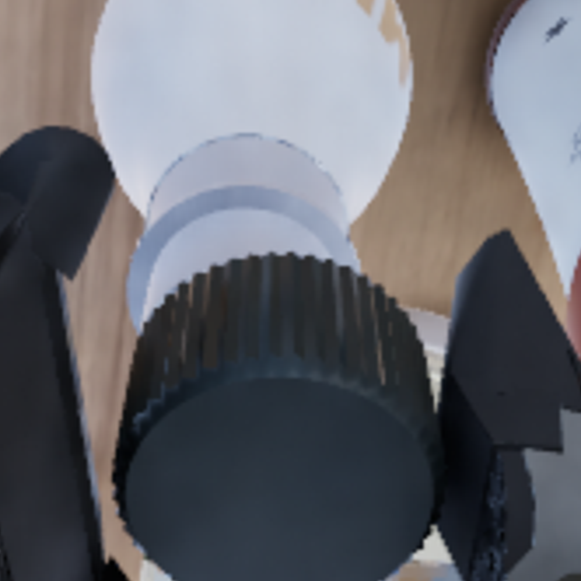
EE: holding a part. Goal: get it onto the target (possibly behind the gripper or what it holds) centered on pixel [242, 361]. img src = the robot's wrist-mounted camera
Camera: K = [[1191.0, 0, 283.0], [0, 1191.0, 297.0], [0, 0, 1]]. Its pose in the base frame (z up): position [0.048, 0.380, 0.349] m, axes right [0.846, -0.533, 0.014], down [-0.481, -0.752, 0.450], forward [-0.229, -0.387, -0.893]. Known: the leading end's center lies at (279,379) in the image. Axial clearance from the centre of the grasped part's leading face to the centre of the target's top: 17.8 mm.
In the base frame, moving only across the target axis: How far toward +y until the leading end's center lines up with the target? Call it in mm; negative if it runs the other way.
-4.4

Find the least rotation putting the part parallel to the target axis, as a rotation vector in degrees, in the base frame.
[-4, 3, 0]
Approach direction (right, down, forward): [-0.01, -0.45, 0.89]

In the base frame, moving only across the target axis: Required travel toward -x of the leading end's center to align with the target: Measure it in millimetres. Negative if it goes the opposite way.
7.9
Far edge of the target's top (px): (243,450)
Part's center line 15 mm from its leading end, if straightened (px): (281,459)

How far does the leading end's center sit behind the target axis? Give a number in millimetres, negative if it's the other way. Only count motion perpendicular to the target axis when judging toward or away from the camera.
-8.0

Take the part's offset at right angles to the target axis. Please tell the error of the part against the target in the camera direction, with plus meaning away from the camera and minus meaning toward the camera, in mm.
-8.0 mm

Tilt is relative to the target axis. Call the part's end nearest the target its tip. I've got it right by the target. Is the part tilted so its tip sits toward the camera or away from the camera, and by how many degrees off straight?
Tip toward the camera, 5°
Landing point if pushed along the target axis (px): (277,303)
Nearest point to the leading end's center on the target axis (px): (240,442)
